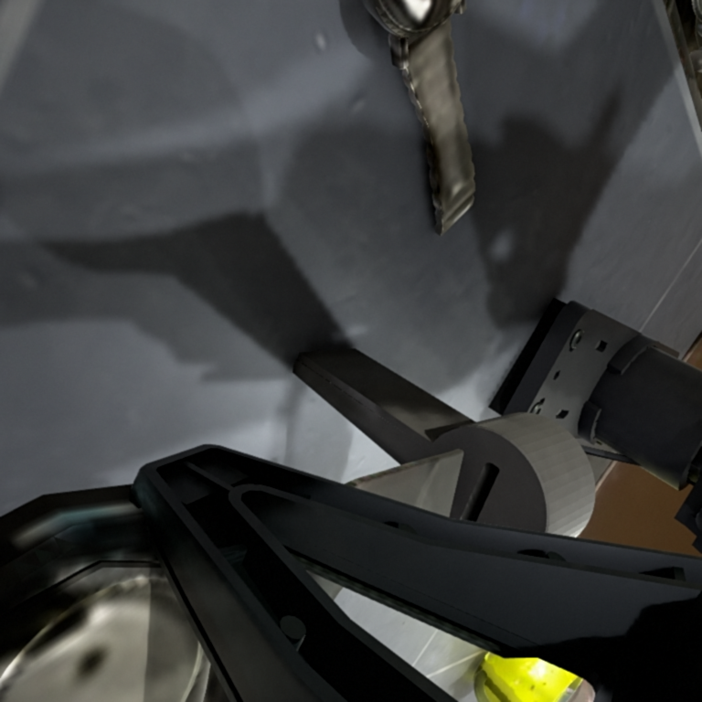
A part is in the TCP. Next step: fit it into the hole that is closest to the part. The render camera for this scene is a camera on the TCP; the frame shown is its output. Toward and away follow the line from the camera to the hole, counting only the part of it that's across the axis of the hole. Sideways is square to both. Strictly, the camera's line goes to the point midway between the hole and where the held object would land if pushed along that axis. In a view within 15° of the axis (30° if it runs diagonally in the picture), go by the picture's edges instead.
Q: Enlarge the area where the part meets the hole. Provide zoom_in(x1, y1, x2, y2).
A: zoom_in(310, 370, 520, 580)
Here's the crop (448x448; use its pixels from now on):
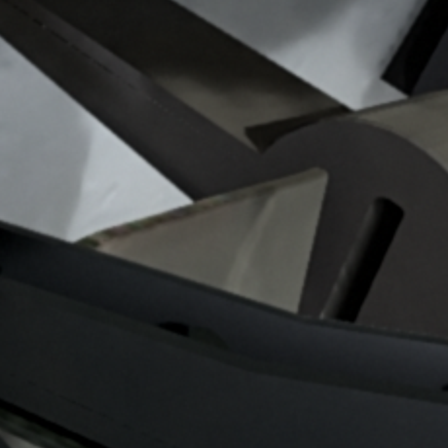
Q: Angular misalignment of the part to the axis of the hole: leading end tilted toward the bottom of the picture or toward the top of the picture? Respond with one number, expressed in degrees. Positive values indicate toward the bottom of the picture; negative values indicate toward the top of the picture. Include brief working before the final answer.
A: Leading end at [304, 252]
10 mm back along its center line: [257, 272]
If it were straight, that would be at [252, 272]
The difference has a component of 2.0 px toward the bottom of the picture
At about 9.48 px/mm, that's 2.0 / 9.48 = 0.2 mm
Its back end leans asin(0.2 / 10) = 1° that way, so its leading end points toward the top of the picture
So: -1
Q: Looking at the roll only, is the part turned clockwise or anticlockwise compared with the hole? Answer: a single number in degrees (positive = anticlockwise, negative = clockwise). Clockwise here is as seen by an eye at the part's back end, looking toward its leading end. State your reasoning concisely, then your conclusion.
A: Across its leading end, its midline runs from [287, 335] to [321, 168]
Matched to the hole, that would run from [271, 325] to [338, 177]
So it's rolled about 13° anticlockwise
So: 13
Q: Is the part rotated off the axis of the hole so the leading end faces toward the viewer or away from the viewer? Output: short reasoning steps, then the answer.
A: If it were straight, the part would be seen about 37° from end-on
It's seen about 33° from end-on
Its back end leans 37 - 33 = 4° toward the viewer, so its leading end points away from the viewer
So: away
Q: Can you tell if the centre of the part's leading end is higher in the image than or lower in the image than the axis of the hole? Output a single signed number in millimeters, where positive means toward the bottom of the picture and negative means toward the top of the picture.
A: -4.9
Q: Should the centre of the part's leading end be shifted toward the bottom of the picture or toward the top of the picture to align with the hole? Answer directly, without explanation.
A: down
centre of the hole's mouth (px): [355, 279]
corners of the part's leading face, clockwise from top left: [313, 165], [329, 171], [295, 338], [279, 331]
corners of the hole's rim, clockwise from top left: [377, 190], [406, 210], [334, 365], [307, 343]
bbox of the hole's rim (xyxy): [307, 190, 406, 365]
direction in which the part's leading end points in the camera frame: [0.63, -0.04, 0.78]
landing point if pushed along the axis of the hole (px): [343, 238]
